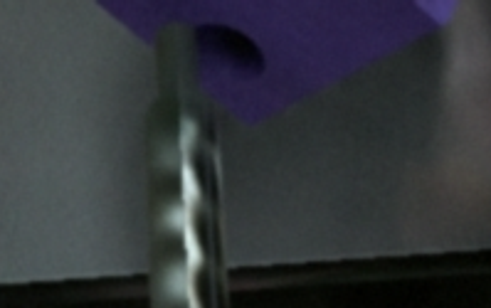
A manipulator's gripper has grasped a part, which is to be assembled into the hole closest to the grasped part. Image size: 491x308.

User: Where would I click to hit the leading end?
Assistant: (175, 36)
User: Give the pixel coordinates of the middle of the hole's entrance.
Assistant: (226, 53)
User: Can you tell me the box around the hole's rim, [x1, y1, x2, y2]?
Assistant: [188, 23, 265, 81]
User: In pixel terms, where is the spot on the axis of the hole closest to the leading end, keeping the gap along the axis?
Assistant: (217, 70)
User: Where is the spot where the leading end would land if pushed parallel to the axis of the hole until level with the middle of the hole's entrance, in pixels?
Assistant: (185, 18)
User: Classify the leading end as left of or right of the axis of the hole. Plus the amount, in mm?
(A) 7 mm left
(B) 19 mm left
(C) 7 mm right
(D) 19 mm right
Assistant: A
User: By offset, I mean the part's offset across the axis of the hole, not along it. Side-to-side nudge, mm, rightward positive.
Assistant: 7 mm
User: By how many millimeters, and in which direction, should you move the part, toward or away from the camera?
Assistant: 2 mm away from the camera
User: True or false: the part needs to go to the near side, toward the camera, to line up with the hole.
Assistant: False
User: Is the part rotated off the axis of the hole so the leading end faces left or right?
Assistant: left
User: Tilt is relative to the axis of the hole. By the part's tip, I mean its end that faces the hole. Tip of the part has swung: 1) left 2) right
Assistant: 1
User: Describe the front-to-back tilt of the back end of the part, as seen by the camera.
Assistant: Leaning toward the camera
